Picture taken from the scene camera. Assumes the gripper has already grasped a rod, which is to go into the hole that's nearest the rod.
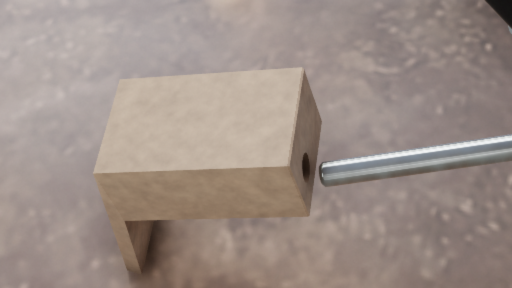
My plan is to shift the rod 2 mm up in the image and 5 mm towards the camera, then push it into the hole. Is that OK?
Not yet. Tilt the rod's tail end 6 degrees down in the image and 5 degrees towards the camera, pivoting on its leading end. Then make that move, and guide it straight in.

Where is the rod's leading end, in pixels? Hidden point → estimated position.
[320, 175]

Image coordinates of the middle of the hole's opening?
[306, 167]

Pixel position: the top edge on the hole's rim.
[305, 152]

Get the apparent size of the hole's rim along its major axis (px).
31 px

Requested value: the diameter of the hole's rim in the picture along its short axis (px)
8 px

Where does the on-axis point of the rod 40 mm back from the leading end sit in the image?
[460, 154]

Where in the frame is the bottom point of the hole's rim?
[306, 183]

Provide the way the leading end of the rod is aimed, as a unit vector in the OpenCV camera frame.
[-0.97, 0.15, 0.21]

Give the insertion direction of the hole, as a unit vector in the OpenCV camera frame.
[-0.96, 0.04, 0.29]

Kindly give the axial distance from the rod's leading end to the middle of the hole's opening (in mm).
3 mm

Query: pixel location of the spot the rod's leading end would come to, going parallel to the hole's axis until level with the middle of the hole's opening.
[310, 175]
